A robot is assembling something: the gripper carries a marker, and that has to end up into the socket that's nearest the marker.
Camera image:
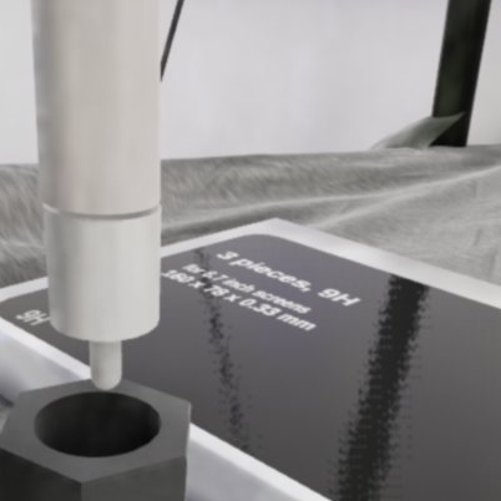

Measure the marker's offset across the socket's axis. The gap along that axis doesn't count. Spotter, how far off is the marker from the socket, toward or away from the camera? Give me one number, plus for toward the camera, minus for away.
-2.6 mm

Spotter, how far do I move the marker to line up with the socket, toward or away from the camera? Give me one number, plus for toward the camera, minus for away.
+2.6 mm

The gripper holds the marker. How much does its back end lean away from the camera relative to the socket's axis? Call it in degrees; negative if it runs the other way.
-0.5

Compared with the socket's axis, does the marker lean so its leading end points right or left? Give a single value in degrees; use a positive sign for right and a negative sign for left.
0.4

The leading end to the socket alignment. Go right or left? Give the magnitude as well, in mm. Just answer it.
1.0 mm left

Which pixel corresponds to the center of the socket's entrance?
(98, 422)

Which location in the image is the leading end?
(106, 387)

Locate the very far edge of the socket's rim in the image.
(97, 391)

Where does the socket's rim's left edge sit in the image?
(32, 423)

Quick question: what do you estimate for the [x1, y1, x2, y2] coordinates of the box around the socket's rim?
[32, 391, 160, 457]

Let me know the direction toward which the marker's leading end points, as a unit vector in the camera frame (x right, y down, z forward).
[-0.06, 0.86, 0.51]

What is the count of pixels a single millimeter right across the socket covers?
8.8

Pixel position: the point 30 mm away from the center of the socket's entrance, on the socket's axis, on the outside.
(92, 151)

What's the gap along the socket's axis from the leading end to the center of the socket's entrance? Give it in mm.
3.0 mm

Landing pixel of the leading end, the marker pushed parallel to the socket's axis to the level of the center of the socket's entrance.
(106, 410)

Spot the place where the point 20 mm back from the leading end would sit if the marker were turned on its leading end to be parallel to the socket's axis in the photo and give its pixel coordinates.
(104, 216)
